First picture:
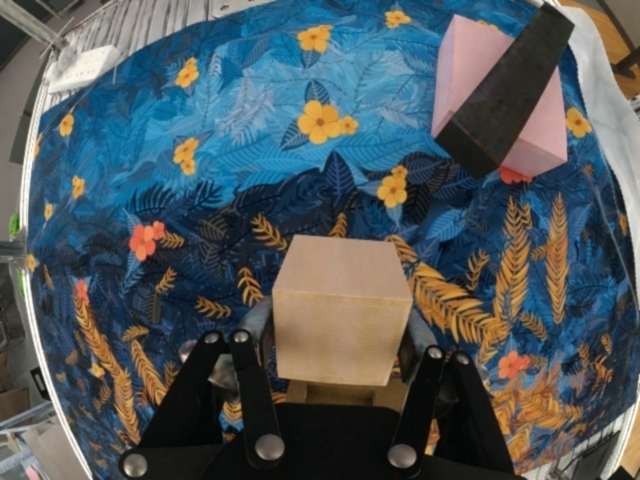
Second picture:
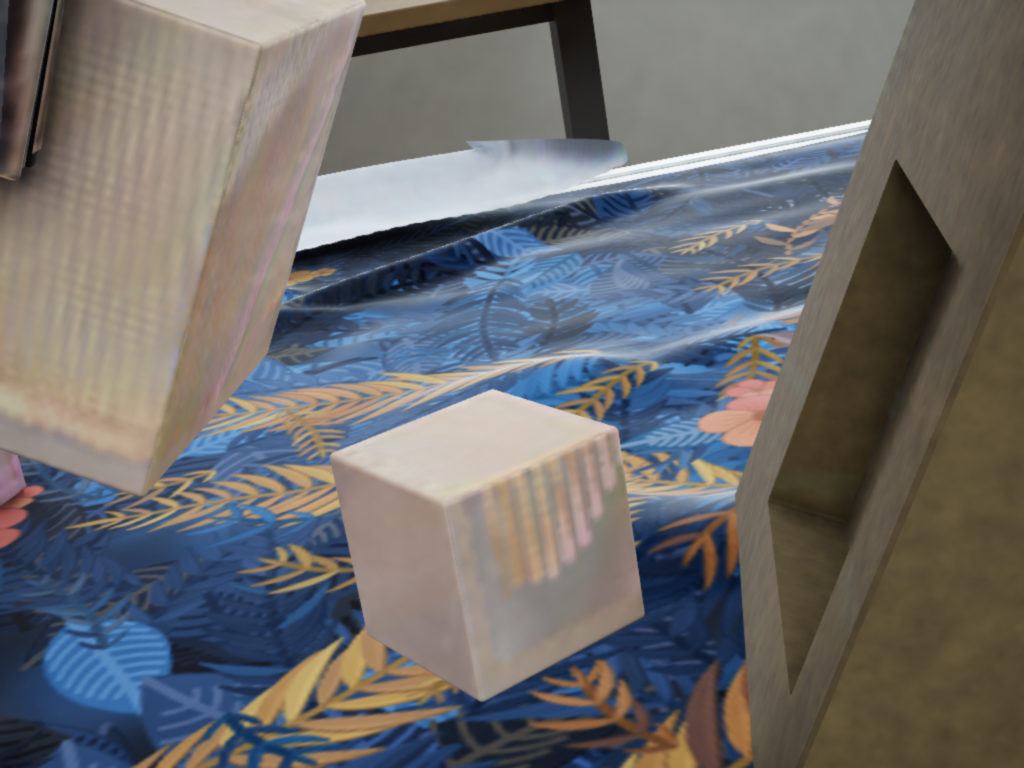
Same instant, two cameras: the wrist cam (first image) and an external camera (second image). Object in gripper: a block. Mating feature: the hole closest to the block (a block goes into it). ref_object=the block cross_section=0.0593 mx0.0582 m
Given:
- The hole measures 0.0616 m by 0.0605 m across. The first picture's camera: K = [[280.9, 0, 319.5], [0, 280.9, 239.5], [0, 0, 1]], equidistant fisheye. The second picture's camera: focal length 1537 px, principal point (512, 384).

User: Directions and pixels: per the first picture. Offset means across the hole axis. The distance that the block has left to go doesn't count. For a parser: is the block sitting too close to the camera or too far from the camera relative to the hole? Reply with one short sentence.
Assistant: It is too close to the camera.

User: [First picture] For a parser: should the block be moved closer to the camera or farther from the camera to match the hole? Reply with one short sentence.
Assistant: It should be moved farther from the camera.

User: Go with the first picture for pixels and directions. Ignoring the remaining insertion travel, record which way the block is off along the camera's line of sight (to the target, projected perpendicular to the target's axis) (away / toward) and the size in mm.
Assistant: Toward, 4.2 mm

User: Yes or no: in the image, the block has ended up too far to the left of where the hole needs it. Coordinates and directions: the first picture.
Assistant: Yes

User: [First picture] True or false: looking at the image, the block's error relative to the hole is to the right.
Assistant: False

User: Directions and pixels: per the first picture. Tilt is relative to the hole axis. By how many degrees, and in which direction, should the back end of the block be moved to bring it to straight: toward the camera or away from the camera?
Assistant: 2.4°, away from the camera

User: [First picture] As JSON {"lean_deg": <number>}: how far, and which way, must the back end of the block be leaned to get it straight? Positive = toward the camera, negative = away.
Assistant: {"lean_deg": -2.4}
